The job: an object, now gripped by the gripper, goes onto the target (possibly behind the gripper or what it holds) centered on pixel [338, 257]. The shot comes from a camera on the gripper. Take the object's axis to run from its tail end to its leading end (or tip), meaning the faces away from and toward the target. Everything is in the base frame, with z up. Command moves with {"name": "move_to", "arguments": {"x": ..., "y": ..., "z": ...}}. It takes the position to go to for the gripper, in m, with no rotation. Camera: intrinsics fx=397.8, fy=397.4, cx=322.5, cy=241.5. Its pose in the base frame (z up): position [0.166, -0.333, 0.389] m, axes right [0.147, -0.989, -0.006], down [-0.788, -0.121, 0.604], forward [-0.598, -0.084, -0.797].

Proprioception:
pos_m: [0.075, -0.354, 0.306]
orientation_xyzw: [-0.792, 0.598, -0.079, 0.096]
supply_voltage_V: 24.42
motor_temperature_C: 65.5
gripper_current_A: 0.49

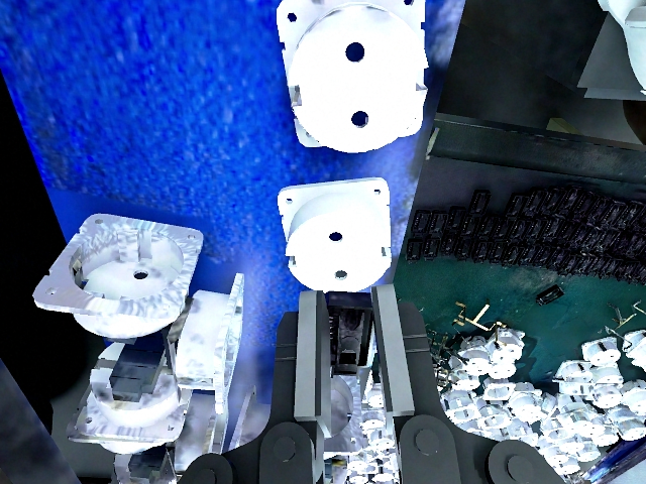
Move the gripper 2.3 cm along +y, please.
{"name": "move_to", "arguments": {"x": 0.075, "y": -0.331, "z": 0.306}}

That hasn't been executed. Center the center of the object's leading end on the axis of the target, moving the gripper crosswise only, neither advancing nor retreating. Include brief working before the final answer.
Now at [0.075, -0.354, 0.306]
Move by [0.011, 0.004, 0.000]
x: 0.075 + 0.011 = 0.086
y: -0.354 + 0.004 = -0.350
z: 0.306 + 0.000 = 0.306
Final answer: {"name": "move_to", "arguments": {"x": 0.086, "y": -0.350, "z": 0.306}}
